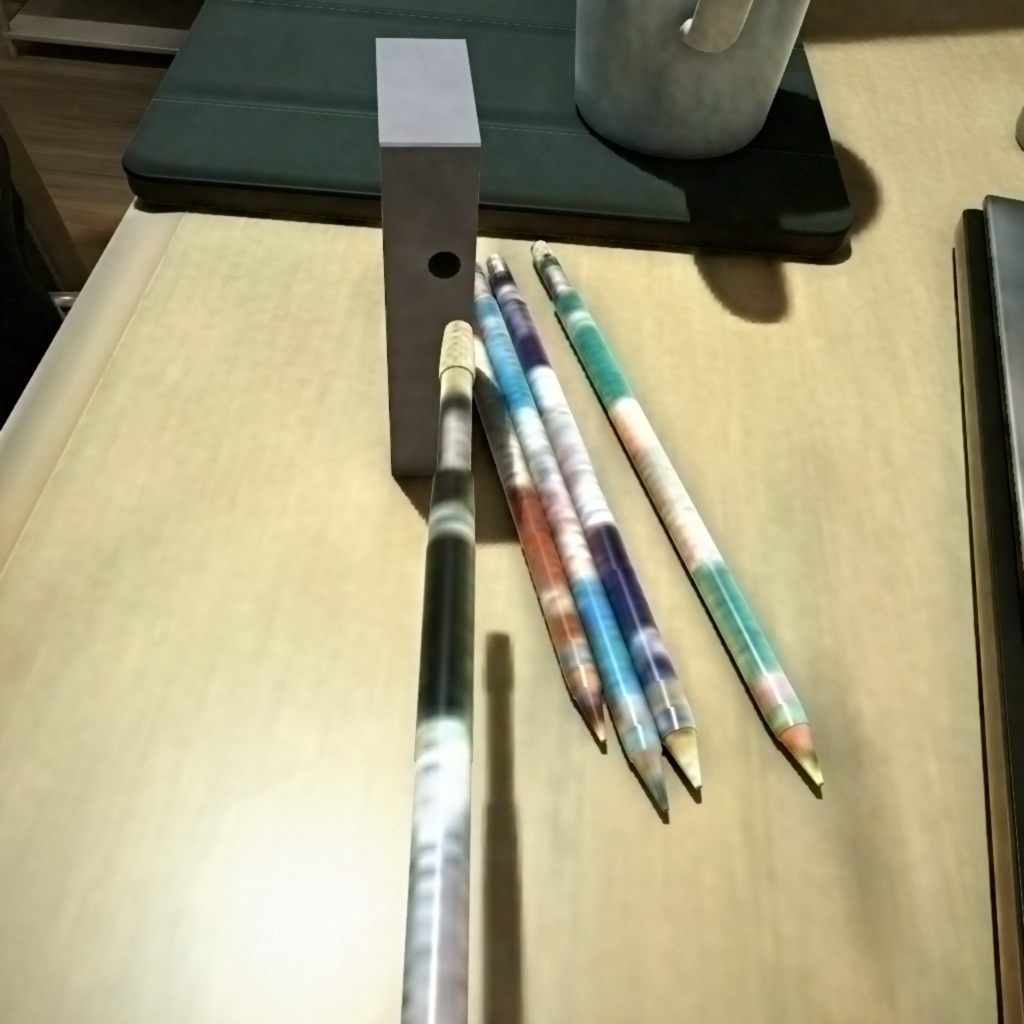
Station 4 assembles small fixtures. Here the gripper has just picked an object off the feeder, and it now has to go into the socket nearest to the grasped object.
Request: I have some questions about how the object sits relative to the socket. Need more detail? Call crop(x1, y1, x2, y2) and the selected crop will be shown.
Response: crop(320, 130, 610, 420)
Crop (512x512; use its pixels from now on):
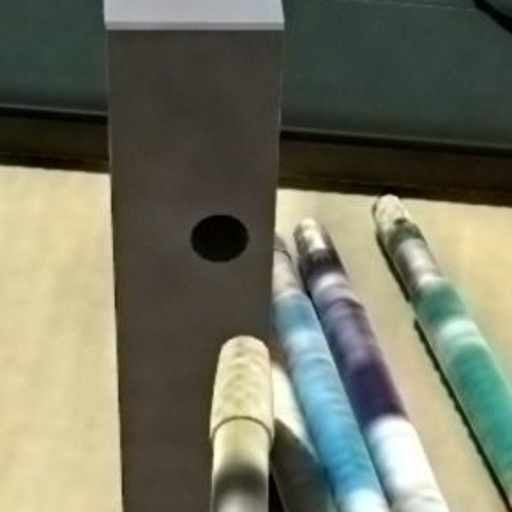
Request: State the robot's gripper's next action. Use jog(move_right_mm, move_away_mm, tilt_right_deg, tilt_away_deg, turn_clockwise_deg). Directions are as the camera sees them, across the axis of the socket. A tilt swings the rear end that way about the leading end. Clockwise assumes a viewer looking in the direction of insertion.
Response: jog(-1.7, 7.4, 5, 4, 0)
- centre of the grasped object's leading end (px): (244, 353)
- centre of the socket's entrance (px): (219, 238)
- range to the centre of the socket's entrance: 23.6 cm
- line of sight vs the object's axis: 37°
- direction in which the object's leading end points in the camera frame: [-0.01, -0.73, 0.69]
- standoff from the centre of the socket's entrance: 31 mm
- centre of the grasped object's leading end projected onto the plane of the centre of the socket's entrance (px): (228, 188)
